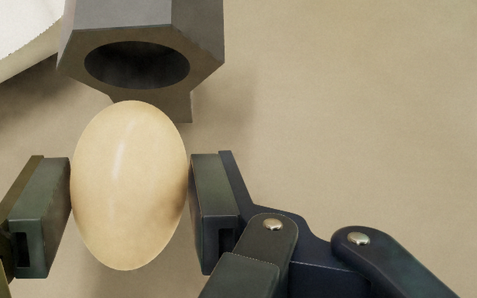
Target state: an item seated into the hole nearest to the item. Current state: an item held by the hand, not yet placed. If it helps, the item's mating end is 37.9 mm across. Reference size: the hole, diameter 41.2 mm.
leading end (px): (135, 102)
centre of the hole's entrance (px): (136, 67)
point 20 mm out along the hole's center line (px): (134, 115)
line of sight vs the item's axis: 75°
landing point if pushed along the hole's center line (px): (137, 68)

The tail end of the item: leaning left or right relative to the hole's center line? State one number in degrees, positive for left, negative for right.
1

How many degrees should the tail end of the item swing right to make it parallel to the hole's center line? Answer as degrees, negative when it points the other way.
1

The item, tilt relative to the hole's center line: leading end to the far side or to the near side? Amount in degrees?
8° to the near side

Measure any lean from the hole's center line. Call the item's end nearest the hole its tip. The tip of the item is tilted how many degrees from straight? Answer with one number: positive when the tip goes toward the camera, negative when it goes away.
+8°

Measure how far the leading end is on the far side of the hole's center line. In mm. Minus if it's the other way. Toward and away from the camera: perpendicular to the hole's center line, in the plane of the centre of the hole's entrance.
0.5
